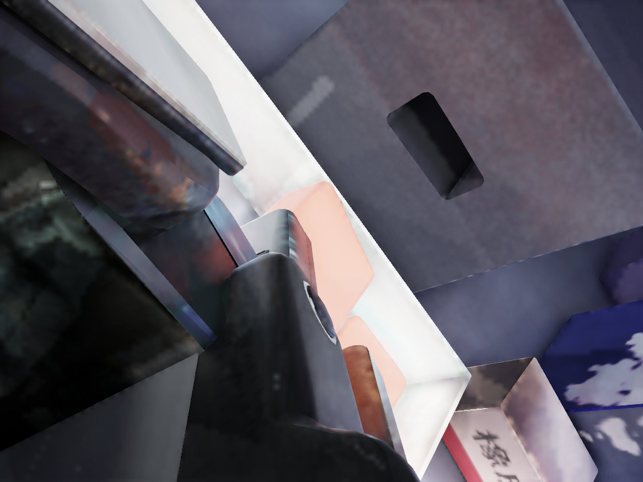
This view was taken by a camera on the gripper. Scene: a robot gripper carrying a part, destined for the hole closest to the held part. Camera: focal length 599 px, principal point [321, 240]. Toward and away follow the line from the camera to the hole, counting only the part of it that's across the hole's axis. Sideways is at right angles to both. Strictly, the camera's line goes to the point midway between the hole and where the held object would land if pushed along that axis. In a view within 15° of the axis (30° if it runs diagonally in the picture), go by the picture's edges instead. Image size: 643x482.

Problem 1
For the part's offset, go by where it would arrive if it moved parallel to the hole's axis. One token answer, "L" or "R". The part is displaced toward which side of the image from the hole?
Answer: L

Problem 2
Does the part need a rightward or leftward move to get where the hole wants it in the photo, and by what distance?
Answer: Rightward, 4.9 mm

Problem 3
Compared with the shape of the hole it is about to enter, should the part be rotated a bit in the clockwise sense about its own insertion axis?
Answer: No

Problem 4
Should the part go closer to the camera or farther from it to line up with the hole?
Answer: Closer

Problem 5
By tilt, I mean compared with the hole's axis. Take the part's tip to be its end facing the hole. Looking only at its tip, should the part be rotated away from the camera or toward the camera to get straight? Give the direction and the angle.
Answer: Toward the camera, 5°

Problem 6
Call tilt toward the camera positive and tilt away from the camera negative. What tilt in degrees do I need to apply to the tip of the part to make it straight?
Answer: +5°
